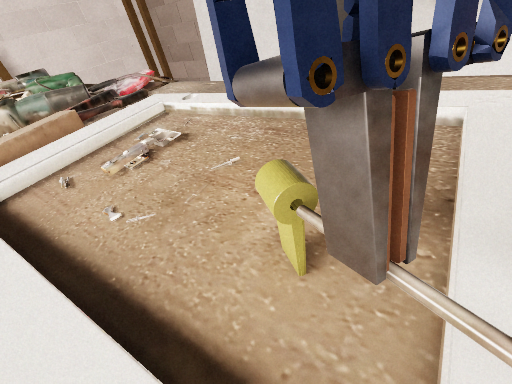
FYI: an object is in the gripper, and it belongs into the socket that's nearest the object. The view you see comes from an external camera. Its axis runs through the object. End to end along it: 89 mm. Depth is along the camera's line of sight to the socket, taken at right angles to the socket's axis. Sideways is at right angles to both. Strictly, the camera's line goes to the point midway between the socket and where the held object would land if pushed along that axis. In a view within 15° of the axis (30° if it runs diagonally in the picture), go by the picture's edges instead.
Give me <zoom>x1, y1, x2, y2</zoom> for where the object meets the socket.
<zoom>260, 160, 360, 260</zoom>
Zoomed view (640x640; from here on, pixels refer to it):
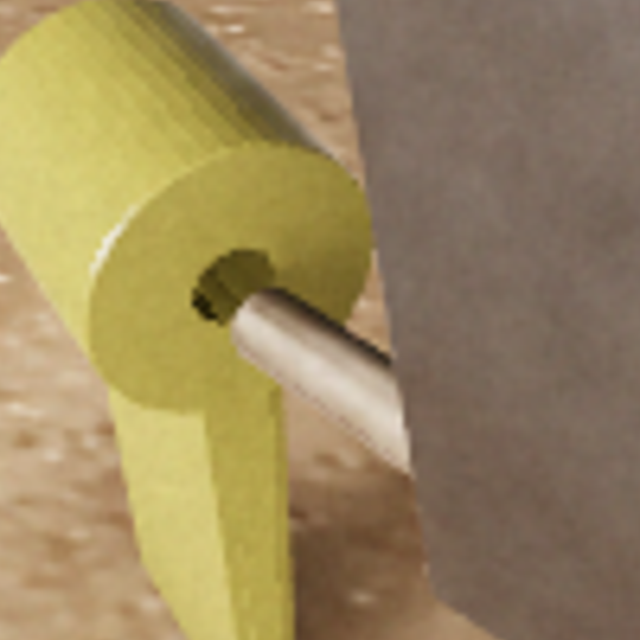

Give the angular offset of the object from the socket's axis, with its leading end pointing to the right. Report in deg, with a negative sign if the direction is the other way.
-13

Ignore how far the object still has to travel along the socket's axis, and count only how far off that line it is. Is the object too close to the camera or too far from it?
Too close

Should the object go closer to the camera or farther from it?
Farther
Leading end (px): [260, 320]
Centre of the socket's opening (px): [233, 286]
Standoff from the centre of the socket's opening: 9.2 mm
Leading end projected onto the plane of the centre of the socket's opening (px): [205, 252]
